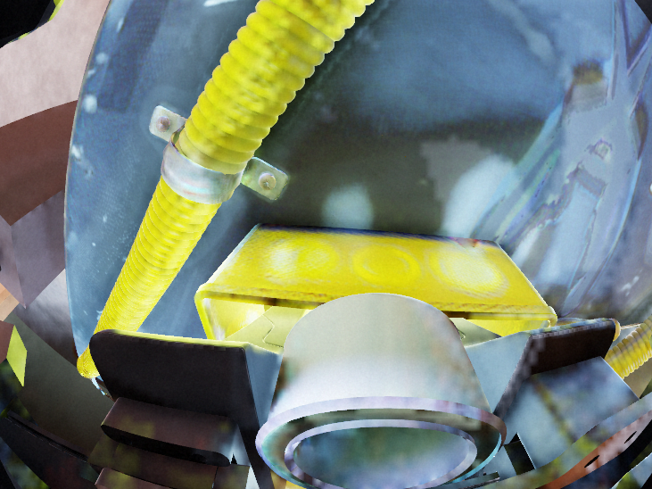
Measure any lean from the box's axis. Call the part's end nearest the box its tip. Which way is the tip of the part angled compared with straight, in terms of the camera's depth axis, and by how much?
Away from the camera, 6°
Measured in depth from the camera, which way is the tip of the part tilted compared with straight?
Away from the camera
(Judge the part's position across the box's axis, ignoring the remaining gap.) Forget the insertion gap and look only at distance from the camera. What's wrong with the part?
Too close to the camera.
